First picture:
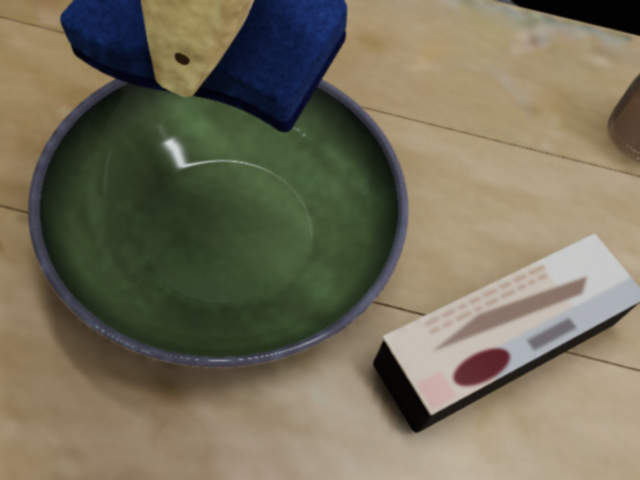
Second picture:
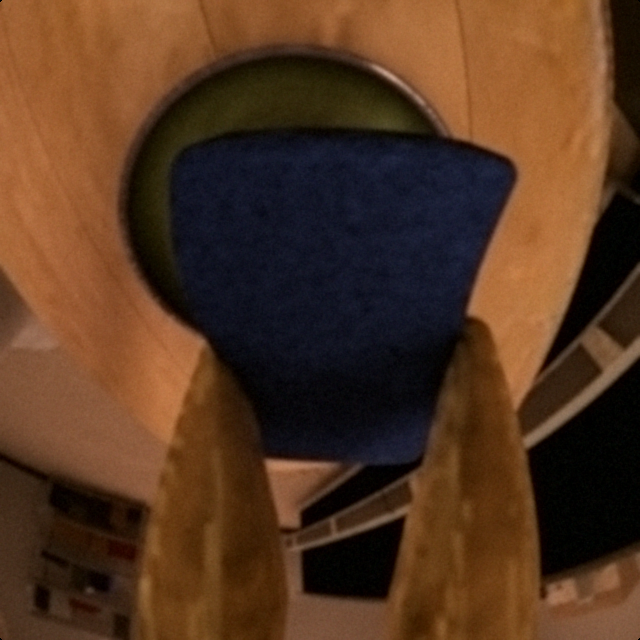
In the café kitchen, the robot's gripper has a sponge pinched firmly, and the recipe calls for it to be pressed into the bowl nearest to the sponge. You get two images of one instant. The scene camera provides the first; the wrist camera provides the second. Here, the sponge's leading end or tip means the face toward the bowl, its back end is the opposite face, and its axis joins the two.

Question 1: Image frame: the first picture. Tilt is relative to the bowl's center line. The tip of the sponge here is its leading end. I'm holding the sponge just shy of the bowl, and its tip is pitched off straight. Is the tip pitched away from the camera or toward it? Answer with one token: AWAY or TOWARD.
AWAY
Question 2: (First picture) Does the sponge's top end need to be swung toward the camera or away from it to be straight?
The top end needs to be swung away from the camera.
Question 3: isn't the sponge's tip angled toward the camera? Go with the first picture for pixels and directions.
no
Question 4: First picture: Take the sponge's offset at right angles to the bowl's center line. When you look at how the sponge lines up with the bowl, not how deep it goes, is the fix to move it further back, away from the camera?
No
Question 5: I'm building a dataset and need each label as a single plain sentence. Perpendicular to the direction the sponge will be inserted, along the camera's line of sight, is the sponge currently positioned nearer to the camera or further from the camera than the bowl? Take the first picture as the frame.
It is positioned further from the camera.
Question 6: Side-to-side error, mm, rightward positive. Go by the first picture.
-4.6 mm
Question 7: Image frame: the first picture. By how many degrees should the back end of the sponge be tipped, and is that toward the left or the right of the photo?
6°, toward the right.
